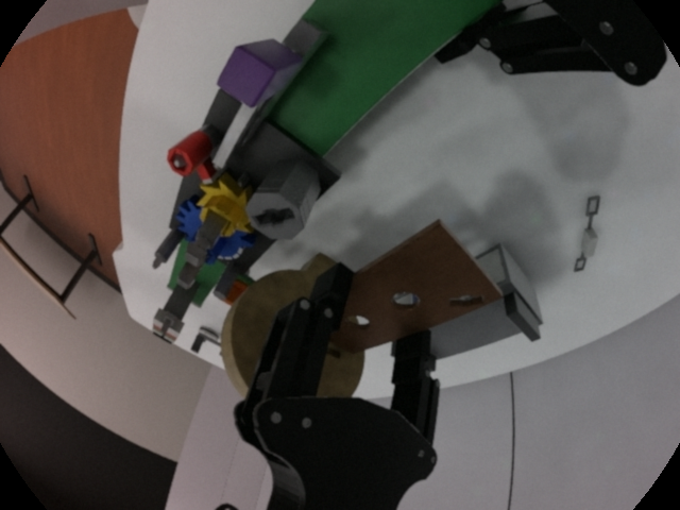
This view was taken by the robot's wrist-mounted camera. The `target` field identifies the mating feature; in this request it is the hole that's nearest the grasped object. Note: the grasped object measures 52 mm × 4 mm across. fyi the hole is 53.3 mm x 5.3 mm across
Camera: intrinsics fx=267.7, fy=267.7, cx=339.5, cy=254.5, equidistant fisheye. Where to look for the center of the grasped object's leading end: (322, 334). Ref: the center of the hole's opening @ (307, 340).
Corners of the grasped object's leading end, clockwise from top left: (289, 311), (353, 349), (352, 354), (287, 317)
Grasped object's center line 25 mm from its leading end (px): (348, 324)
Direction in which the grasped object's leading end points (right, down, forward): [-0.62, 0.45, 0.64]
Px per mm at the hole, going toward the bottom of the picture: 1.6
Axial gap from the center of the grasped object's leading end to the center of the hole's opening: 6.8 mm
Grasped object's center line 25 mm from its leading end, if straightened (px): (348, 325)
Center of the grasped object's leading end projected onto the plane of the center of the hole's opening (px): (316, 337)
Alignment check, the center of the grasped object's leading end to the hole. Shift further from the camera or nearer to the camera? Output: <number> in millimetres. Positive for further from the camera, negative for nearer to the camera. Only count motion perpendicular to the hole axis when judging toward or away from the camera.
-7.6
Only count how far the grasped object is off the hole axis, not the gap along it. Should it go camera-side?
Yes.
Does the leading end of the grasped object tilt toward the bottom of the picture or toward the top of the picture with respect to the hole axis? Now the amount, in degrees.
1 deg down
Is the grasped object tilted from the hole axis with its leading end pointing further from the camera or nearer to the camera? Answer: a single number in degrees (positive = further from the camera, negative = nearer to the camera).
-1
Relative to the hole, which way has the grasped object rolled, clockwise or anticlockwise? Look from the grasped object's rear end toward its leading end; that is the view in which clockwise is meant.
Clockwise
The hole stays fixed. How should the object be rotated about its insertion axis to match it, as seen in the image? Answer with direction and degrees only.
counterclockwise 4 degrees
